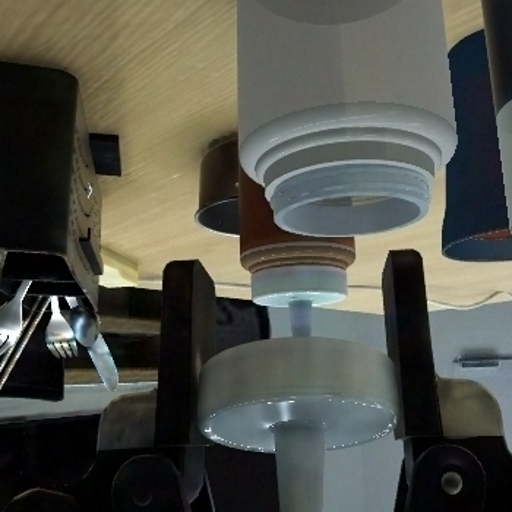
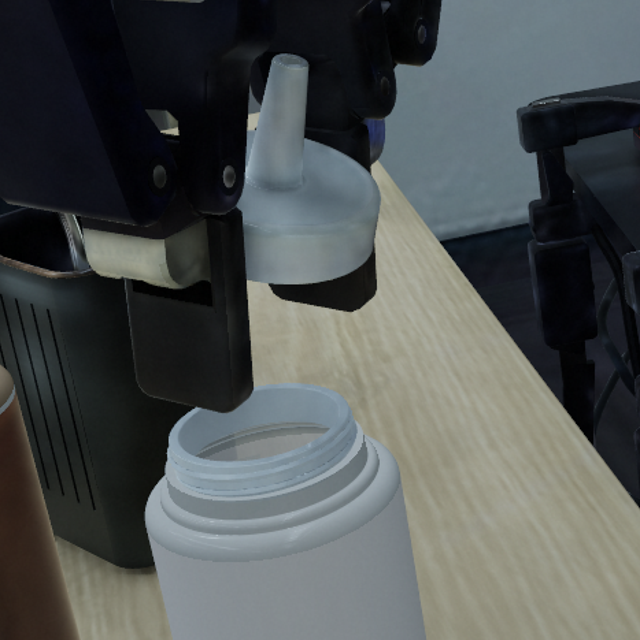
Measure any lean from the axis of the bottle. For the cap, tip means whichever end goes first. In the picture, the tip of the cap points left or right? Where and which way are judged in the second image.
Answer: left
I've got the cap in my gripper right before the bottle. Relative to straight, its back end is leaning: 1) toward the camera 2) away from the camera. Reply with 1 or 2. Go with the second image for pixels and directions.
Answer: 1
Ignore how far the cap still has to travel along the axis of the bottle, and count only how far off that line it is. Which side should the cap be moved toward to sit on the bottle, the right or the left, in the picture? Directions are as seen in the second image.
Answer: left
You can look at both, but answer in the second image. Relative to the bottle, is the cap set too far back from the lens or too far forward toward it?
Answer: Too far back from the lens, 10.3 mm.
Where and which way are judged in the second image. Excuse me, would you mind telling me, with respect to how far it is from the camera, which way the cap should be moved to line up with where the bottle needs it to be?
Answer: Nearer the camera
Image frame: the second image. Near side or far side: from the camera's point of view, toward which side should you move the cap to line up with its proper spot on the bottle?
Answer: Near side
